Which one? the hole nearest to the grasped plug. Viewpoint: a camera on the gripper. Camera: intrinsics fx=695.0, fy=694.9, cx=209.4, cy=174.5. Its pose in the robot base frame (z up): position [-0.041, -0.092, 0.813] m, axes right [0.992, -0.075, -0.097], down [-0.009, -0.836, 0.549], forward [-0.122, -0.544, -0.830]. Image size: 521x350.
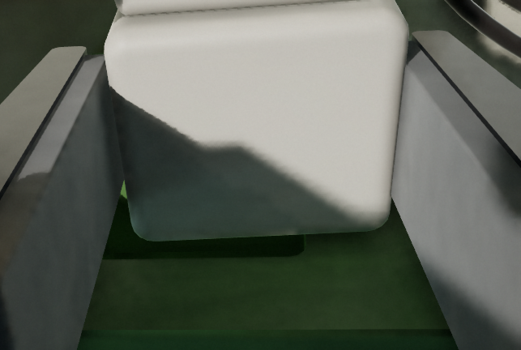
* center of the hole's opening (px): (180, 202)
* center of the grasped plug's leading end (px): (257, 191)
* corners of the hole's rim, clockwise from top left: (82, 160), (302, 152), (307, 256), (36, 260)
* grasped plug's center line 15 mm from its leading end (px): (253, 97)
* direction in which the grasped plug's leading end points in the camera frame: [0.08, 0.83, 0.56]
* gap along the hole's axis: 3 mm
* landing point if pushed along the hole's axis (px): (258, 206)
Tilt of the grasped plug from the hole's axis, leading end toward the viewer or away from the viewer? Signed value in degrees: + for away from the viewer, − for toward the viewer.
1.0
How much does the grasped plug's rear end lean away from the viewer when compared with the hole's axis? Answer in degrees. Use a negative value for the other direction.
-1.0
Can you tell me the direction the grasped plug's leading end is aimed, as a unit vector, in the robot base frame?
[0.00, -1.00, -0.02]
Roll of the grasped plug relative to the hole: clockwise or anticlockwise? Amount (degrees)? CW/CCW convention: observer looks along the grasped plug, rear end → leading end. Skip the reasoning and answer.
3.8 degrees anticlockwise
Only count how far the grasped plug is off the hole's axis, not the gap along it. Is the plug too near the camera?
Yes
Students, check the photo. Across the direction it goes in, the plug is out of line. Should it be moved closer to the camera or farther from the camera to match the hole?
Farther
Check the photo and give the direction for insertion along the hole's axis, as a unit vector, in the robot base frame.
[0.02, -1.00, 0.00]
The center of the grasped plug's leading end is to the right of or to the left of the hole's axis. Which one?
right
